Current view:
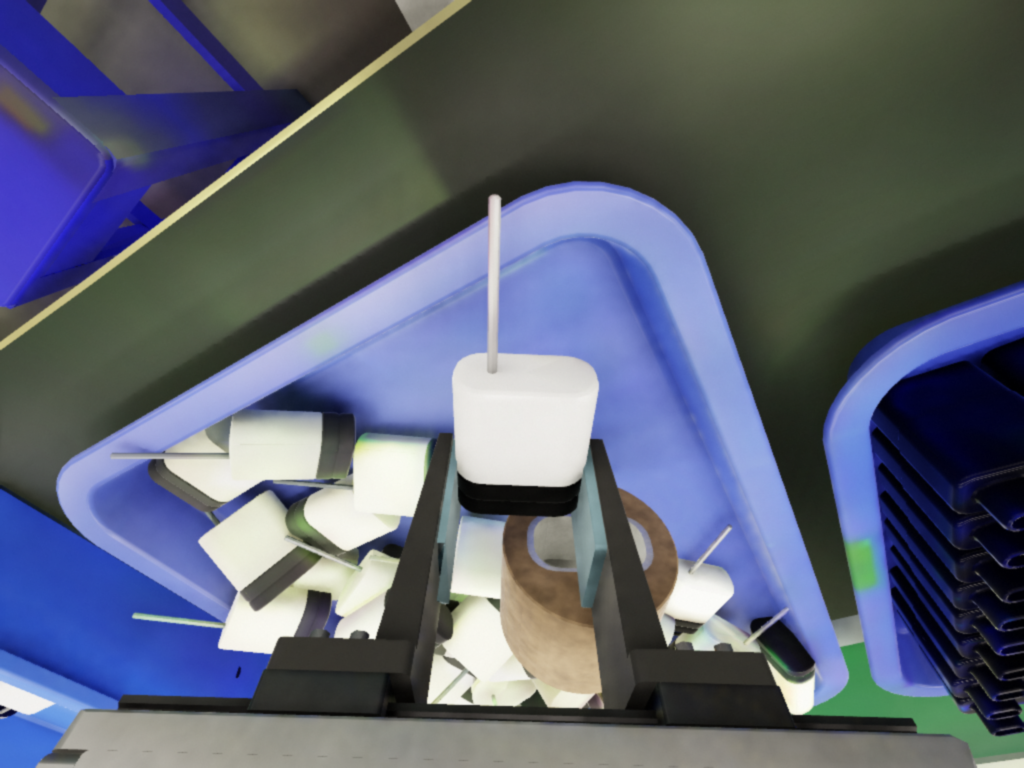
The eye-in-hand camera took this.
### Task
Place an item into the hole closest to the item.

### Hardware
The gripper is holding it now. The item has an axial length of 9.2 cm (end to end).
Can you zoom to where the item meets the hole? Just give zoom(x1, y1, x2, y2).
zoom(200, 120, 830, 750)
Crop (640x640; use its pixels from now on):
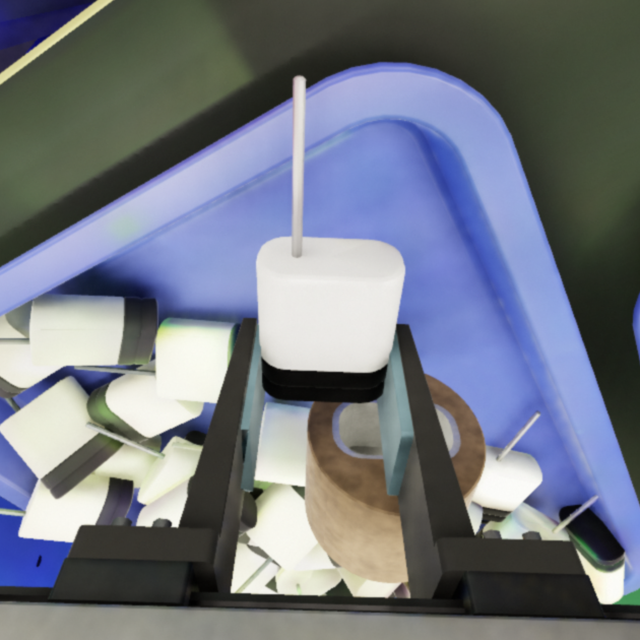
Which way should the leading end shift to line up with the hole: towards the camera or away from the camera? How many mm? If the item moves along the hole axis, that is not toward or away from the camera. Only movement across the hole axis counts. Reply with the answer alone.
6.7 mm away
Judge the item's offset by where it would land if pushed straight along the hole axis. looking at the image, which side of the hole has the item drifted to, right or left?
left
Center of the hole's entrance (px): (395, 428)
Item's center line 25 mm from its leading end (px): (327, 317)
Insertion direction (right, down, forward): [-0.04, 0.82, 0.57]
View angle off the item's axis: 42.6°
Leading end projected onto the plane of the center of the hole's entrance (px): (319, 431)
